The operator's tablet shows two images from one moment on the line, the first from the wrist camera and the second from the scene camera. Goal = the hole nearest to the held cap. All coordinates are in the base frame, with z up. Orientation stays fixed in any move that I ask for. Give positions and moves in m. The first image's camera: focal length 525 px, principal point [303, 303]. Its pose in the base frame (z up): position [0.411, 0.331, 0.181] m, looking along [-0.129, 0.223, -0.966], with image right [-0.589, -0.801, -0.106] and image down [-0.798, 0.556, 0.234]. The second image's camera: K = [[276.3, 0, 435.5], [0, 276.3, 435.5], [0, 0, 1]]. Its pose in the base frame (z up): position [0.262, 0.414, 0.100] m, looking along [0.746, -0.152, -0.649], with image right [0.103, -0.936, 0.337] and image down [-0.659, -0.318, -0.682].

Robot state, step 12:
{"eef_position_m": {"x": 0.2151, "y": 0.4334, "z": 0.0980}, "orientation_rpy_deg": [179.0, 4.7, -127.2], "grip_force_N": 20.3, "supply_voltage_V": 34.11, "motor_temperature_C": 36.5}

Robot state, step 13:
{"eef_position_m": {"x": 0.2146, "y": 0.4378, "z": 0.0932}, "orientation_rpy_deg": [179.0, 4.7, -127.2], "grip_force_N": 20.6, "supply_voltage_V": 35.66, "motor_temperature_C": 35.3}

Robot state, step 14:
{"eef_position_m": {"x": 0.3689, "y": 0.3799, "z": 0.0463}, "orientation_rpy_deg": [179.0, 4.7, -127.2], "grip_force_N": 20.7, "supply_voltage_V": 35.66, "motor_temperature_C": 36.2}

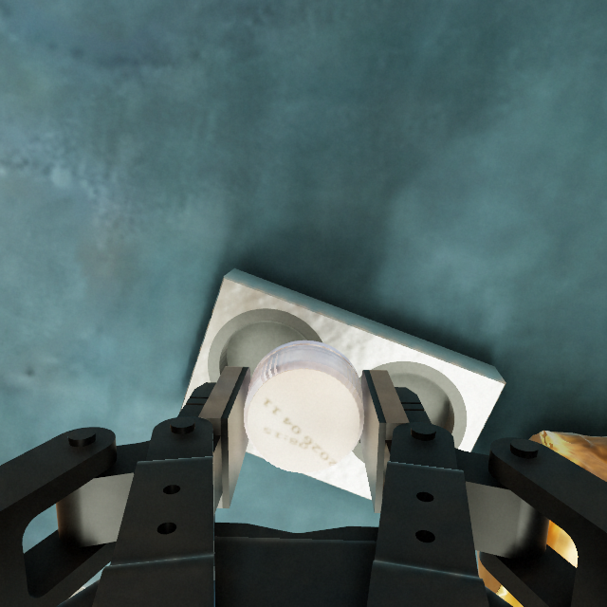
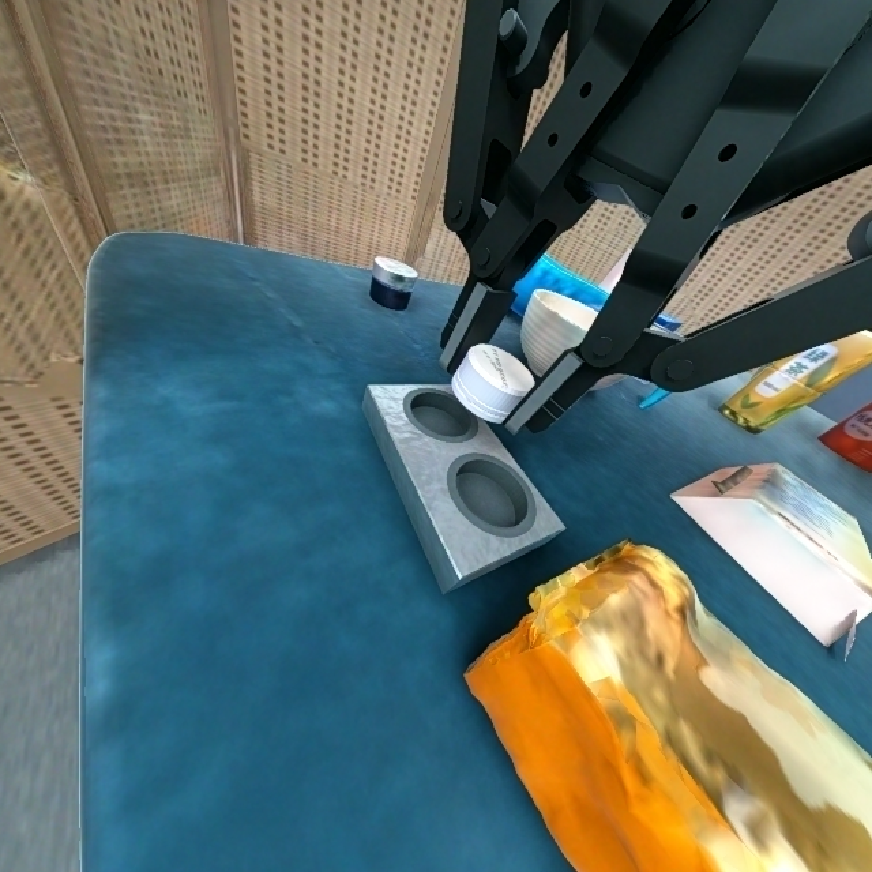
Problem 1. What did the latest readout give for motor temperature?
36.2 C
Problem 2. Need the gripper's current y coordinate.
0.3799
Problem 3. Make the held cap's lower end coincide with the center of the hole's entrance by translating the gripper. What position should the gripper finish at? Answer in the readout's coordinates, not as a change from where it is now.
{"x": 0.3768, "y": 0.3927, "z": 0.0239}
